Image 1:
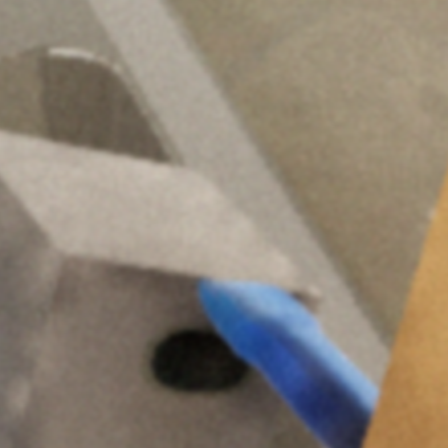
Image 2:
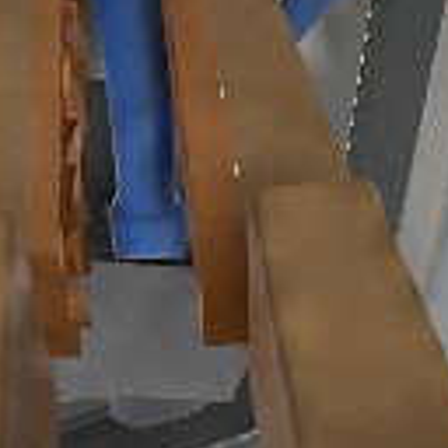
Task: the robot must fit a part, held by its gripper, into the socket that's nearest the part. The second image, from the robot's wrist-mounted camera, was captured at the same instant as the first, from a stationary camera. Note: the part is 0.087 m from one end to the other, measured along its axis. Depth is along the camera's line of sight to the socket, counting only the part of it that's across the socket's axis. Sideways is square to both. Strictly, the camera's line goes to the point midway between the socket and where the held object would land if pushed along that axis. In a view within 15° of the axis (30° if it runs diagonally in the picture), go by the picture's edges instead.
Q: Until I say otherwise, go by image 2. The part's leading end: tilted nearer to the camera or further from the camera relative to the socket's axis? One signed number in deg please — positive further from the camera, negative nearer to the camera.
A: -3

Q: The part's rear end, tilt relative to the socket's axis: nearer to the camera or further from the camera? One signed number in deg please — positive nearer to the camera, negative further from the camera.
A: -3

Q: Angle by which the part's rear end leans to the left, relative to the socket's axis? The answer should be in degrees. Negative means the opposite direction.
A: +13

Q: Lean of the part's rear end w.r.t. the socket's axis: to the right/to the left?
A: left

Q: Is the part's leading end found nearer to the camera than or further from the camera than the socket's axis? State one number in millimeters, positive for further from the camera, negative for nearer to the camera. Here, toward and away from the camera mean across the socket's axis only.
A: -7.2

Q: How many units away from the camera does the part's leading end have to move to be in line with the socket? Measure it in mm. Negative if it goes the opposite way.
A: +7.2
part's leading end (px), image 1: x=230, y=286
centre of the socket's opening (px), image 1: x=201, y=362
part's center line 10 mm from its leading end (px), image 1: x=295, y=353
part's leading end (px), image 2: x=152, y=257
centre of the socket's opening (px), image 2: x=142, y=211
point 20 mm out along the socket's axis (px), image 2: x=166, y=95
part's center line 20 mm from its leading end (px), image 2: x=137, y=123
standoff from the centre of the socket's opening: 2.1 mm
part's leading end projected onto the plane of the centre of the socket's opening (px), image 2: x=150, y=267
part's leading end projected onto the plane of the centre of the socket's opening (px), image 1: x=220, y=276

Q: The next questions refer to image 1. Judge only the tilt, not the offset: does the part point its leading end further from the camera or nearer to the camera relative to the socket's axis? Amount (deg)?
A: nearer, 13 deg

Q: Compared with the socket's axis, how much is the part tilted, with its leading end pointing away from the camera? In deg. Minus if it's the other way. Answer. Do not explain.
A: -13
